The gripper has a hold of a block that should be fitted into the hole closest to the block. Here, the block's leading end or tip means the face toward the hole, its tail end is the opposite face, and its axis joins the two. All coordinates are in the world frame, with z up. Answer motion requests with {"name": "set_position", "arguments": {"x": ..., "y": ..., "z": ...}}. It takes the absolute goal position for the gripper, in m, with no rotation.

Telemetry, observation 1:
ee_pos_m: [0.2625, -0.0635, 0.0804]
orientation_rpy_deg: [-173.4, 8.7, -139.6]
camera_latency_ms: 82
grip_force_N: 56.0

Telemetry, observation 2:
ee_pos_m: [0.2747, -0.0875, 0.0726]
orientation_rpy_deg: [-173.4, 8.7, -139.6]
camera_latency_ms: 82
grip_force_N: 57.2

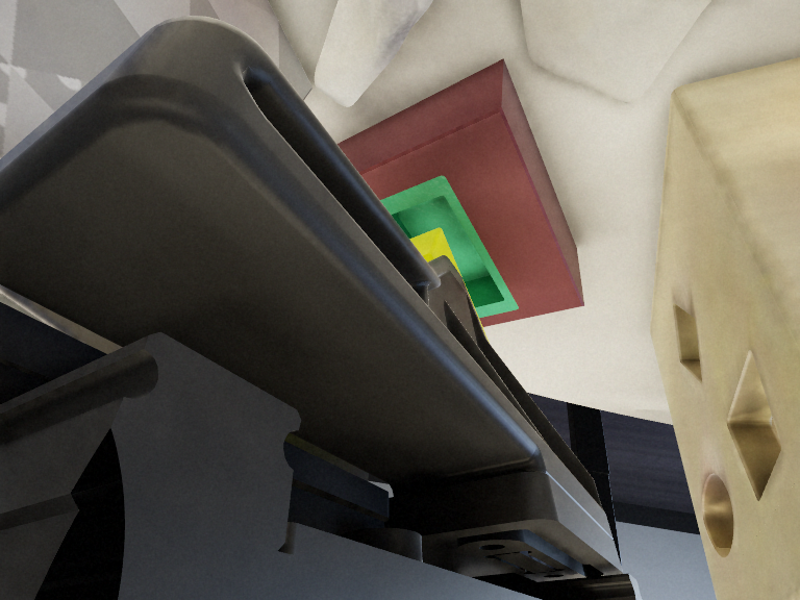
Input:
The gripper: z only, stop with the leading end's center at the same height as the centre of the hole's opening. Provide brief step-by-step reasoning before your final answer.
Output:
Now at [0.2747, -0.0875, 0.0726]
Move by [0.0000, 0.0000, -0.0244]
x: 0.2747 + 0.0000 = 0.2747
y: -0.0875 + 0.0000 = -0.0875
z: 0.0726 - 0.0244 = 0.0482
=> {"name": "set_position", "arguments": {"x": 0.2747, "y": -0.0875, "z": 0.0482}}

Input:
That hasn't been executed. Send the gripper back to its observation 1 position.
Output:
{"name": "set_position", "arguments": {"x": 0.2625, "y": -0.0635, "z": 0.0804}}
